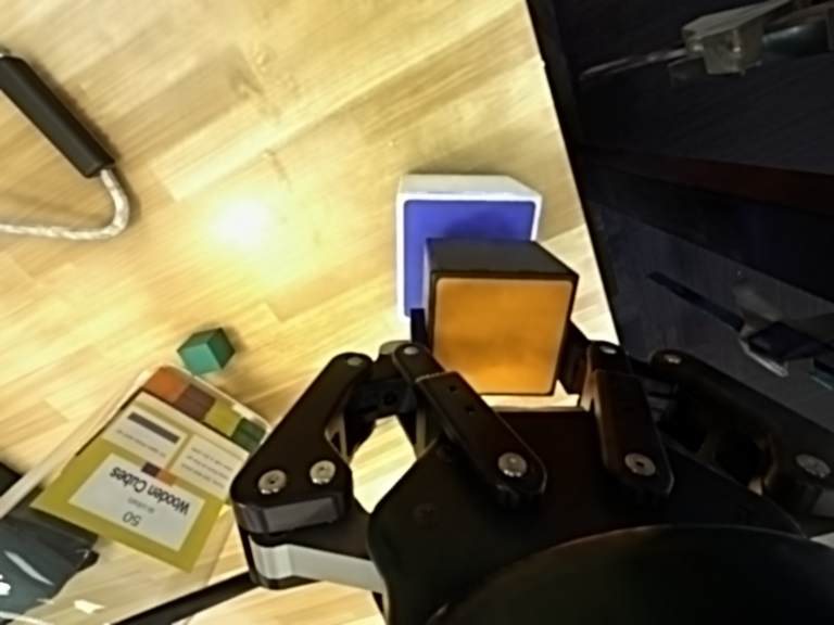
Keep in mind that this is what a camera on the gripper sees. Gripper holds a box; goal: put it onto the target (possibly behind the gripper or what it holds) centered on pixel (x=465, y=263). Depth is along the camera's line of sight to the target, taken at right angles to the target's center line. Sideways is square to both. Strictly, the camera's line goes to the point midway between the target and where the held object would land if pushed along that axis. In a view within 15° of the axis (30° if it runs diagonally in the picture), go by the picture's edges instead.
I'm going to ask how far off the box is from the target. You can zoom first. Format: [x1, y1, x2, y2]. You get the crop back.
[270, 130, 590, 450]
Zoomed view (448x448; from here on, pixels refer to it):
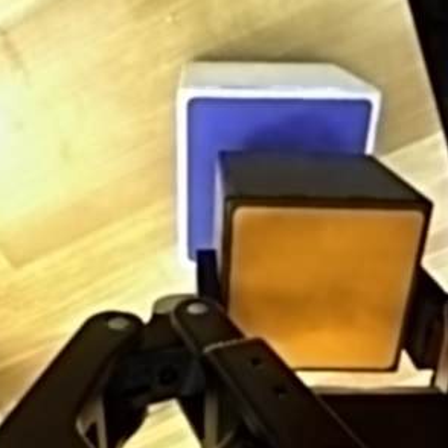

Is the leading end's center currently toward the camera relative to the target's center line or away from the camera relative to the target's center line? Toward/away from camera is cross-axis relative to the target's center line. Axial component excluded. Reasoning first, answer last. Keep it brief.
Leading end at (287, 223), target at (273, 186)
Gap along the axis ≈ 9.8 mm
Pushed straight on, it lands at (284, 213)
Its miss has a component of 28.4 px away from the camera
Scale that way ≈ 2.43 px/mm
Offset = 28.4 / 2.43 = 11.7 mm
Answer: Away

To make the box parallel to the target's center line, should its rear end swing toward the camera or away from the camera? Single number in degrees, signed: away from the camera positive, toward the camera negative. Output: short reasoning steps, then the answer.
Leading end at (287, 223)
50 mm back along its center line: (315, 286)
If it were straight, that would be at (314, 294)
The difference has a component of 7.3 px toward the camera
At about 2.99 px/mm, that's 7.3 / 2.99 = 2.4 mm
Its rear end leans asin(2.4 / 50) = 3° that way, so its leading end points away from the camera
Answer: 3
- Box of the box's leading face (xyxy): [212, 148, 372, 289]
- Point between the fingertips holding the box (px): (297, 271)
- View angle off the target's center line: 21 degrees
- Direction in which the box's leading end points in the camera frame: [-0.01, -0.41, 0.91]
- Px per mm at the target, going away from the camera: 2.5
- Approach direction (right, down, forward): [-0.01, -0.46, 0.89]
